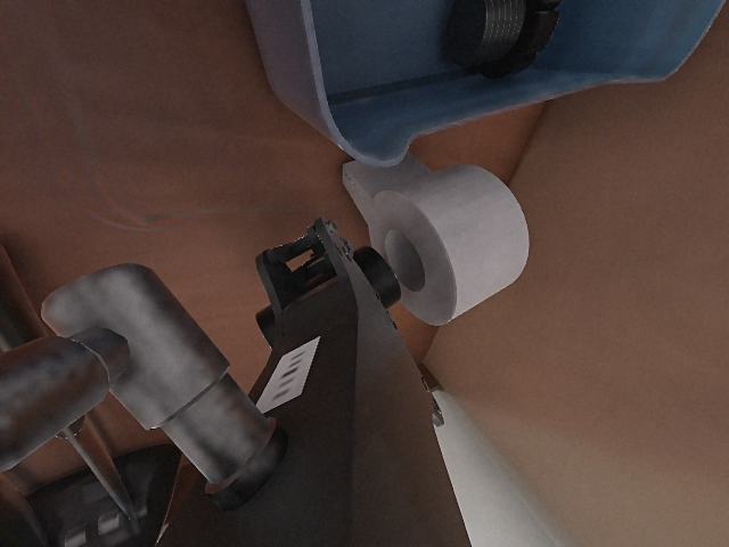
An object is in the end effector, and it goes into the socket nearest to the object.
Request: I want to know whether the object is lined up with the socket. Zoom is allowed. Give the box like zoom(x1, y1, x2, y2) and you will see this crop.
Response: zoom(310, 180, 450, 320)
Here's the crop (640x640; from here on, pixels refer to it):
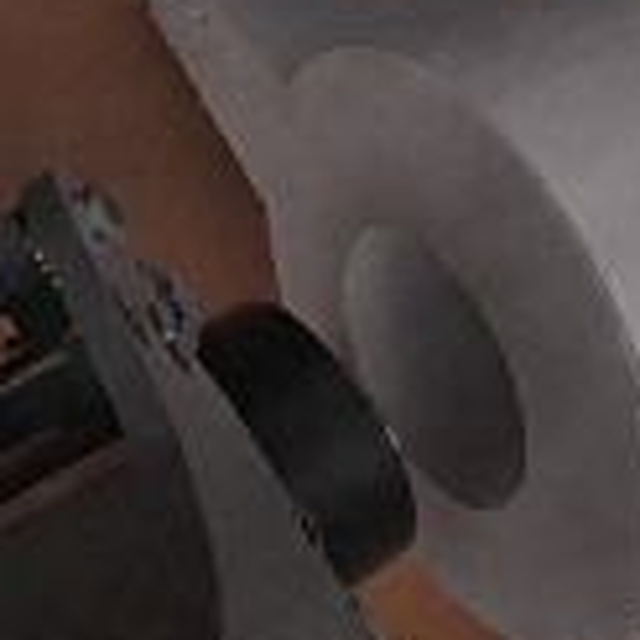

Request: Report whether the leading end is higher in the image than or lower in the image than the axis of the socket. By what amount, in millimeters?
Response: Lower, 0.3 mm

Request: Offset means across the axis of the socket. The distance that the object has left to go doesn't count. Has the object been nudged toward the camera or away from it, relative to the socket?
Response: Away from it

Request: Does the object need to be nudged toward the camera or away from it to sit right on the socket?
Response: Toward it

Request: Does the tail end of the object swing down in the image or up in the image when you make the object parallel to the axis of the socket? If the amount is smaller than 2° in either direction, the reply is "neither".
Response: Up

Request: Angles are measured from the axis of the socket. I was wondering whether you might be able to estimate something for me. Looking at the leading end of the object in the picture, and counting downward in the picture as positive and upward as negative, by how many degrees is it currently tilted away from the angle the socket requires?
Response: -7°

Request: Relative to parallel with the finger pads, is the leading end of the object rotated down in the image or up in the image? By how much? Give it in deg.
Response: Can't tell exactly from this view: somewhere between 9° up and 20° down. A closer look or another angle would help.

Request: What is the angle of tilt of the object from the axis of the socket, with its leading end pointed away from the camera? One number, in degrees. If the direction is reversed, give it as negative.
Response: 0
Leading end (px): x=318, y=427
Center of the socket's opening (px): x=427, y=373
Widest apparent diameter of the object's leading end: 306 px
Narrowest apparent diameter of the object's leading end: 106 px
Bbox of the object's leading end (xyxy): [229, 293, 420, 555]
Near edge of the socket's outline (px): x=496, y=339
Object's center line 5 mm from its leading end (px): x=290, y=446
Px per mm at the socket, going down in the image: 7.0
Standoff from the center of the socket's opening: 17.5 mm
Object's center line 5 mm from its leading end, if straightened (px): x=288, y=442
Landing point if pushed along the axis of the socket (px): x=420, y=378
